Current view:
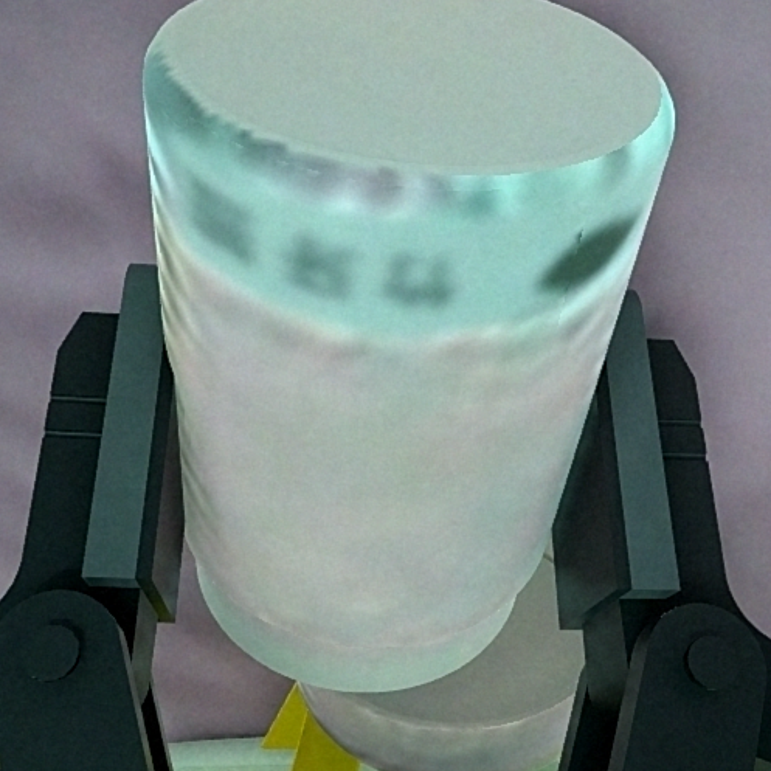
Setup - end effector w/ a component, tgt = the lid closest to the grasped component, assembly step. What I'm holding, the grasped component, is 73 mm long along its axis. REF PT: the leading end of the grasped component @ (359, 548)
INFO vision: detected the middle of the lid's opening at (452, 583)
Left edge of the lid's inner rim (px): (292, 591)
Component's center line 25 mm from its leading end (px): (373, 423)
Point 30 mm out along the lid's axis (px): (450, 423)
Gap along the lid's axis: 7 mm
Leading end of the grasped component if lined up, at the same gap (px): (451, 548)
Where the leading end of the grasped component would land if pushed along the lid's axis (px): (362, 583)

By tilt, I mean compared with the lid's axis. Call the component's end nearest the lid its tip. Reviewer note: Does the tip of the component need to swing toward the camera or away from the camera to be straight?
The tip needs to swing 6° toward the camera.

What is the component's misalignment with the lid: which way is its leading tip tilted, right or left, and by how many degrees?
Left, 8 degrees

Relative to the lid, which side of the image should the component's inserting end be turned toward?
Right

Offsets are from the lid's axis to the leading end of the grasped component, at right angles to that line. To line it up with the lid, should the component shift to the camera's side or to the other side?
the camera's side

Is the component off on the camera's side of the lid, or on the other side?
the other side
